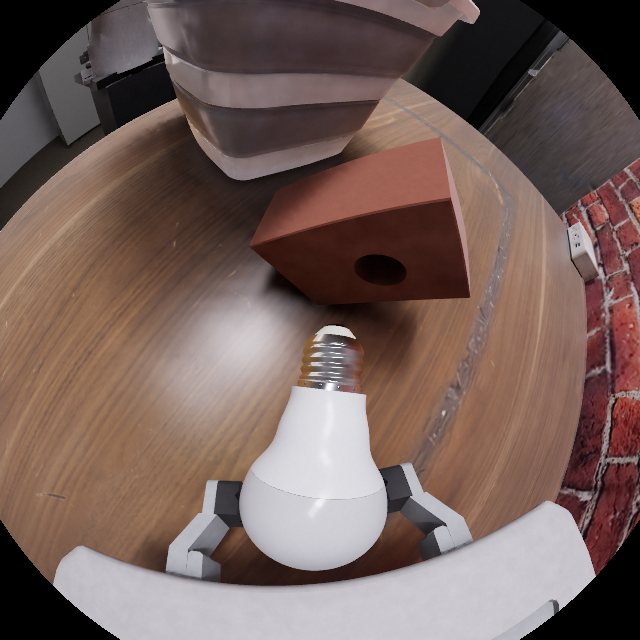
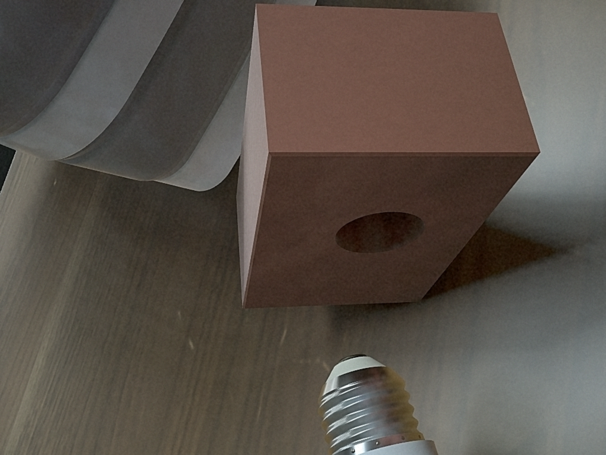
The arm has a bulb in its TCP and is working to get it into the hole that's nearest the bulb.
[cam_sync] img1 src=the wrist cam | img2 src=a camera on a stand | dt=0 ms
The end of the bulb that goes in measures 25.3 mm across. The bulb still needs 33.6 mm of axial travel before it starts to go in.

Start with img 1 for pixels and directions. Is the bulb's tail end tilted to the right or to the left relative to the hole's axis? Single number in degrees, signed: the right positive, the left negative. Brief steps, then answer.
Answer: Leading end at (337, 324)
50 mm back along its center line: (321, 445)
If it were straight, that would be at (307, 444)
The difference has a component of 13.7 px to the right
At about 2.57 px/mm, that's 13.7 / 2.57 = 5.3 mm
Its tail end leans asin(5.3 / 50) = 6° that way, so its leading end points to the left
Answer: +6
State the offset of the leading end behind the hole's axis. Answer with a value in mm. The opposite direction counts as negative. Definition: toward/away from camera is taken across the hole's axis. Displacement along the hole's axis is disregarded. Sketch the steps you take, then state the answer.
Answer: Img 1: leading end at (337, 324), hole at (380, 271)
Img 2: leading end at (351, 357), hole at (379, 233)
Let g be the gap along the axis, d the offset away from img 1's camera, and s the offset to the right in img 1
s ≈ -14.4 mm
In img 1 it looks 24.9 mm out along the axis: 0.83 g + 0.56 d + 0.04 s = 24.9
In img 2 it looks -13.6 mm across the axis (right is positive): 0.66 d + 0.75 s = -13.6
Solving: g = 33.6 mm, d = -4.2 mm
Answer: -4.2
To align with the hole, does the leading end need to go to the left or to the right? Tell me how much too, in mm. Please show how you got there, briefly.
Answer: Leading end at (337, 324), hole at (380, 271)
Gap along the axis ≈ 33.6 mm
Pushed straight in, it lands at (351, 260)
Its miss has a component of 29.8 px to the left
Scale that way ≈ 2.07 px/mm
Offset = 29.8 / 2.07 = 14.4 mm
Answer: Right, 14.4 mm
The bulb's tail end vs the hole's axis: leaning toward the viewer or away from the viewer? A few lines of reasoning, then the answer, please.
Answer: If it were straight, the bulb would be seen about 70° from end-on
It's seen about 74° from end-on
Its tail end leans 74 - 70 = 4° away from the viewer, so its leading end points toward the viewer
Answer: Away
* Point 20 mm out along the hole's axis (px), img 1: (374, 307)
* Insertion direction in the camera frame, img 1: [0.24, -0.91, 0.35]
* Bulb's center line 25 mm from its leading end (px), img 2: (375, 447)
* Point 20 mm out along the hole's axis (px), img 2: (390, 297)
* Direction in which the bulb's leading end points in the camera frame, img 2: [-0.23, -0.85, 0.47]
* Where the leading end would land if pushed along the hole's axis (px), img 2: (336, 249)
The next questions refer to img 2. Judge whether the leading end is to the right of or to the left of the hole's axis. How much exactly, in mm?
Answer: Left, 13.4 mm
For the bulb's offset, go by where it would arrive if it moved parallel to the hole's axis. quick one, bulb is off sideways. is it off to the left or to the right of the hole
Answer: to the left
